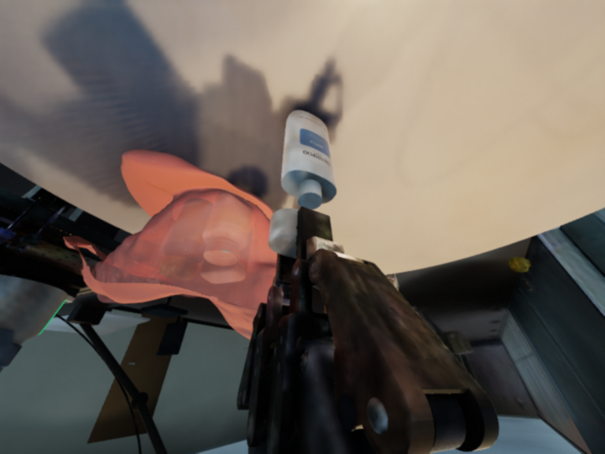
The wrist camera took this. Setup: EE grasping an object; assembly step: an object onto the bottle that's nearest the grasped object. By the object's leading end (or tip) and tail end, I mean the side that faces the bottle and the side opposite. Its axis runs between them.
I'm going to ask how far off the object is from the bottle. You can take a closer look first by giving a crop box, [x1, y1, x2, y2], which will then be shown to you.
[250, 170, 350, 270]
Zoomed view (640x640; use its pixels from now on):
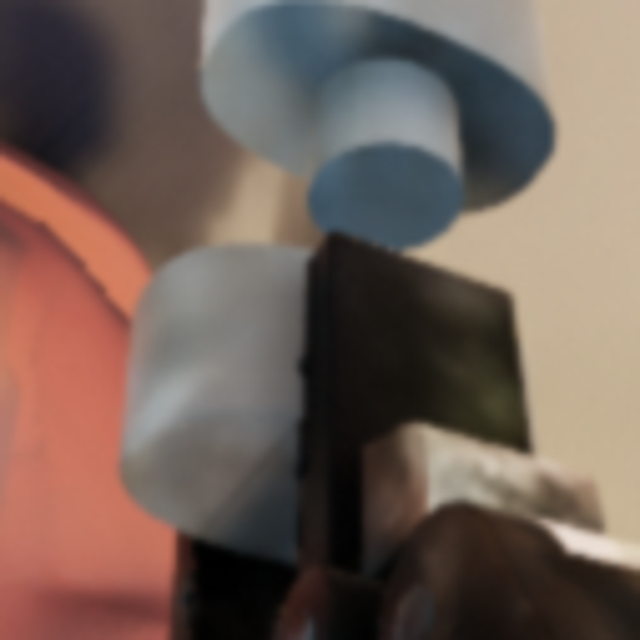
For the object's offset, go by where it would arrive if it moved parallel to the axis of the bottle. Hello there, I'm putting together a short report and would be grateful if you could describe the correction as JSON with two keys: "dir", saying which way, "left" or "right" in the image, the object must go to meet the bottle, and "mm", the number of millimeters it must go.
{"dir": "right", "mm": 6.1}
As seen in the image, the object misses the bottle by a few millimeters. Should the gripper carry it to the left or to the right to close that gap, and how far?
To the right, 6.1 mm
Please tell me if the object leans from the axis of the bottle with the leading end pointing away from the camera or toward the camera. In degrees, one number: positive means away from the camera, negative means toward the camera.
0
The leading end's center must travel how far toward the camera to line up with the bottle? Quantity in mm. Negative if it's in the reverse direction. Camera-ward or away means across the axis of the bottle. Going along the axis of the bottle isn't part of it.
+5.6
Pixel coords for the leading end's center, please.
[335, 348]
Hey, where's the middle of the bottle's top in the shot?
[385, 200]
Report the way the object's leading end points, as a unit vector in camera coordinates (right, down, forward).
[-0.02, -0.79, 0.61]
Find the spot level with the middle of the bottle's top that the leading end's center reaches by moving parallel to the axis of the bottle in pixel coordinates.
[334, 235]
